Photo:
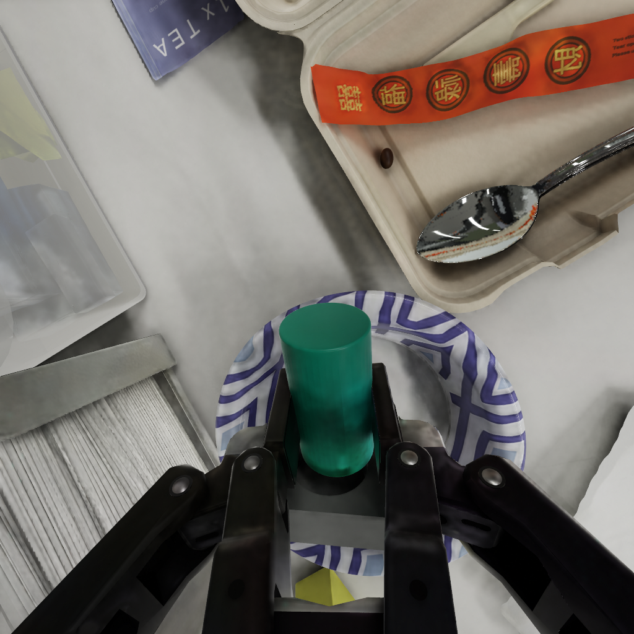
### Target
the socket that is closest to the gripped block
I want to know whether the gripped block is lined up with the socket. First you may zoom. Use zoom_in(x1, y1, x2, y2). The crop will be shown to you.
zoom_in(230, 270, 500, 540)
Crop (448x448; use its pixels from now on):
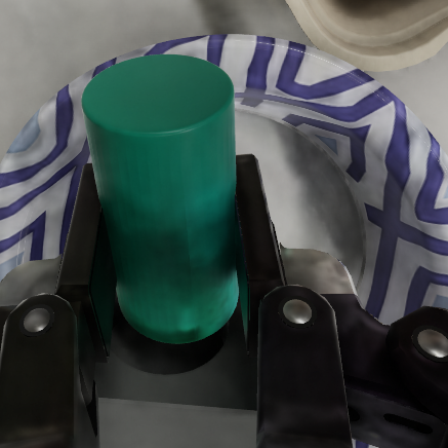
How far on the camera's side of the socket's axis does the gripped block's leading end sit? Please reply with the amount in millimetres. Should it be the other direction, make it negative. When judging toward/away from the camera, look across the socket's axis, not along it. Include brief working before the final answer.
Leading end at [177, 289], socket at [164, 317]
Gap along the axis ≈ 9.6 mm
Pushed straight in, it lands at [177, 318]
Its miss has a component of 0.4 px toward the camera
Scale that way ≈ 3.15 px/mm
Offset = 0.4 / 3.15 = 0.1 mm
Answer: 0.1
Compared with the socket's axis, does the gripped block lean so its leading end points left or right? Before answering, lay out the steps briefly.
Leading end at [177, 289]
50 mm back along its center line: [162, 126]
If it were straight, that would be at [180, 112]
The difference has a component of 17.3 px left
At about 4.8 px/mm, that's 17.3 / 4.8 = 3.6 mm
Its back end leans asin(3.6 / 50) = 4° that way, so its leading end points right
Answer: right
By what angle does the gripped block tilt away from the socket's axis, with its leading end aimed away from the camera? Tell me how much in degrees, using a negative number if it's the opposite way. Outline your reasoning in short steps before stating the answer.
If it were straight, the gripped block would be seen about 45° from end-on
It's seen about 39° from end-on
Its back end leans 45 - 39 = 6° toward the camera, so its leading end points away from the camera
Answer: 6
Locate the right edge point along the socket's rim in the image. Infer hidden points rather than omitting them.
[228, 319]
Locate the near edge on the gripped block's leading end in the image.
[178, 345]
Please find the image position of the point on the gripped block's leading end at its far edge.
[177, 243]
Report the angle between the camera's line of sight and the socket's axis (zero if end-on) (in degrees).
42
